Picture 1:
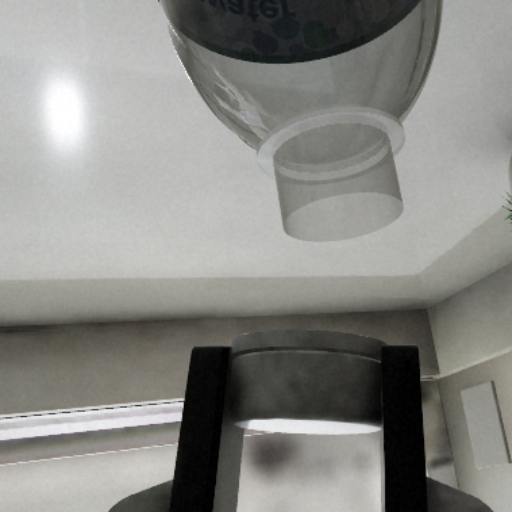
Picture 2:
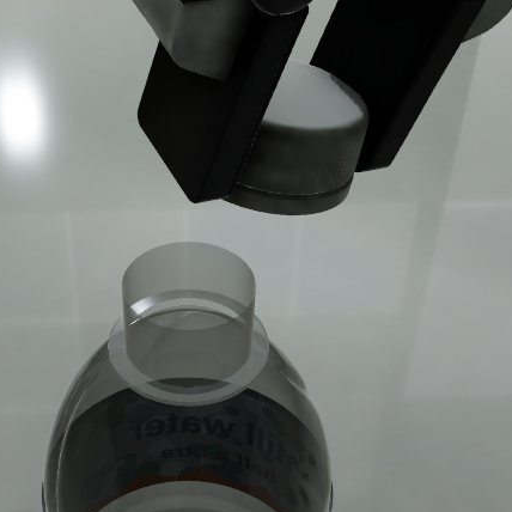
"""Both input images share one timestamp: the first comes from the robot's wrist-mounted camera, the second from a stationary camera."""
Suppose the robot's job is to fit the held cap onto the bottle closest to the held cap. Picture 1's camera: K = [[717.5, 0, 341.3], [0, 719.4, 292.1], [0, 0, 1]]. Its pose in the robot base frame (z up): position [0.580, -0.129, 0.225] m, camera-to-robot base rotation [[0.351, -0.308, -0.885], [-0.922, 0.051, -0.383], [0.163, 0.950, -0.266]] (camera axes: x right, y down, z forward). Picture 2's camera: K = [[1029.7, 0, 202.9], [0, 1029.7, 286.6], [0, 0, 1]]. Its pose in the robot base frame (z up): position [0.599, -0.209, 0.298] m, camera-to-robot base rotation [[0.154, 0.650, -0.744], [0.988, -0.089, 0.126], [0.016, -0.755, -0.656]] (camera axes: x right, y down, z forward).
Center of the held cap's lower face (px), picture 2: [263, 167]
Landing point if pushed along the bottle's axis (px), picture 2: [252, 343]
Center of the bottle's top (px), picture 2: [188, 340]
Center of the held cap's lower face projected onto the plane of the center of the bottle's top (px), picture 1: [279, 146]
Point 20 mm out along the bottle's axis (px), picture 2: [189, 263]

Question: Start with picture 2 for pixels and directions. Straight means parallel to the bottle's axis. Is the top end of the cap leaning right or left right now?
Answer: Right

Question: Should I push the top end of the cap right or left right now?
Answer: Left
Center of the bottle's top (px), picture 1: [331, 154]

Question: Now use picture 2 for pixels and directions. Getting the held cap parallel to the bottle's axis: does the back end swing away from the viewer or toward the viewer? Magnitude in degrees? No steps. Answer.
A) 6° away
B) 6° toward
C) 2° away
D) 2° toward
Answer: B

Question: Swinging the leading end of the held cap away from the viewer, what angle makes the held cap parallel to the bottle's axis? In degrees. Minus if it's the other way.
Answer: 6
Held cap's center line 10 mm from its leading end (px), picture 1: [308, 400]
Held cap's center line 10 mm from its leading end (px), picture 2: [276, 115]
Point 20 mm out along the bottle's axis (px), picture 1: [347, 241]
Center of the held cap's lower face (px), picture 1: [310, 347]
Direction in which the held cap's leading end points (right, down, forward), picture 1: [0.03, -0.96, 0.27]

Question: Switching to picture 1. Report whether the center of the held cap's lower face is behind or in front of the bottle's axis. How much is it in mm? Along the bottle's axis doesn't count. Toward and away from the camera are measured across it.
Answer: 7.1 mm in front
